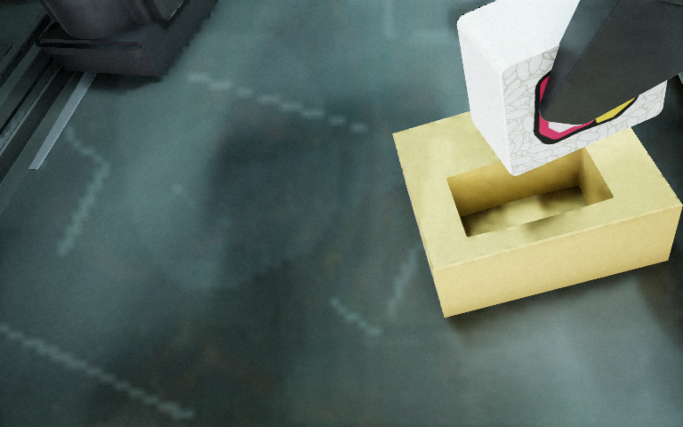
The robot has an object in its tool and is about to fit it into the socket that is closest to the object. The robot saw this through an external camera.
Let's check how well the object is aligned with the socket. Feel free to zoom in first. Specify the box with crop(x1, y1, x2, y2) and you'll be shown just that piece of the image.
crop(263, 0, 683, 420)
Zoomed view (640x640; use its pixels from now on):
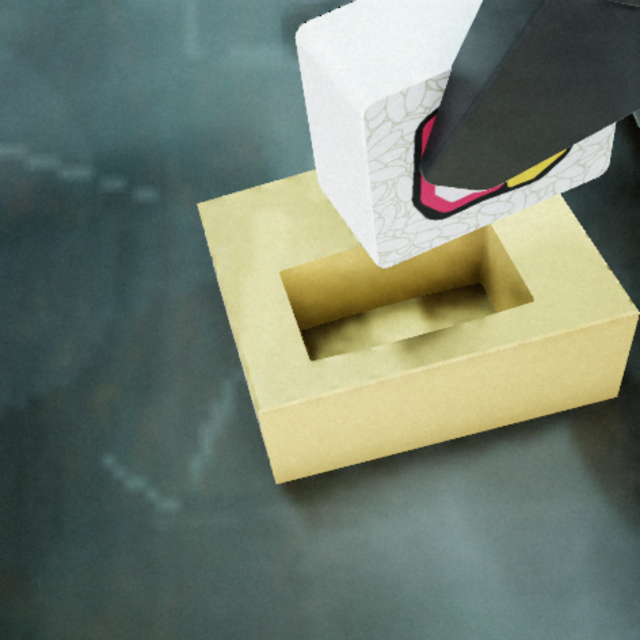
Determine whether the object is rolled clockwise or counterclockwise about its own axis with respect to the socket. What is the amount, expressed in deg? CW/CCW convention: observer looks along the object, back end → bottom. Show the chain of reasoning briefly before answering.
Across its bottom, its midline runs from [347, 229] to [566, 134]
Matched to the socket, that would run from [340, 217] to [576, 146]
So it's rolled about 9° counterclockwise
Final answer: Counterclockwise, 9°
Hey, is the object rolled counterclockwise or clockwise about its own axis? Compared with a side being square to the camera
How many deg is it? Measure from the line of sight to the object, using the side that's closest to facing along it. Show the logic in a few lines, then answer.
Across its bottom, its midline runs from [347, 229] to [566, 134]
Square to the camera, that would run from [335, 188] to [588, 175]
So it's rolled about 29° counterclockwise
Final answer: Counterclockwise, 29°
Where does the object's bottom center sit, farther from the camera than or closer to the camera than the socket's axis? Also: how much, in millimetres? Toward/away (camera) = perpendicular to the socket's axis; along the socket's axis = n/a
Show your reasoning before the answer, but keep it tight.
Bottom at [456, 182], socket at [400, 285]
Gap along the axis ≈ 21.2 mm
Pushed straight in, it lands at [454, 272]
Its miss has a component of 11.7 px farther from the camera
Scale that way ≈ 4.54 px/mm
Offset = 11.7 / 4.54 = 2.6 mm
Final answer: Farther, 2.6 mm
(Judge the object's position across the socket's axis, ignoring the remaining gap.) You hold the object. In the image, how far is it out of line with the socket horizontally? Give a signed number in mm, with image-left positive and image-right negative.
-8.7 mm
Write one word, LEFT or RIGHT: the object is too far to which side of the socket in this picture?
RIGHT
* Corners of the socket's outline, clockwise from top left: [278, 269], [483, 212], [536, 303], [311, 364]
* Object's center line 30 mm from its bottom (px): [455, 13]
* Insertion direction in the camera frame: [0.25, 0.61, 0.75]
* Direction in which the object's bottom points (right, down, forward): [0.27, 0.60, 0.75]
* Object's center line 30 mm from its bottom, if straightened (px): [461, 12]
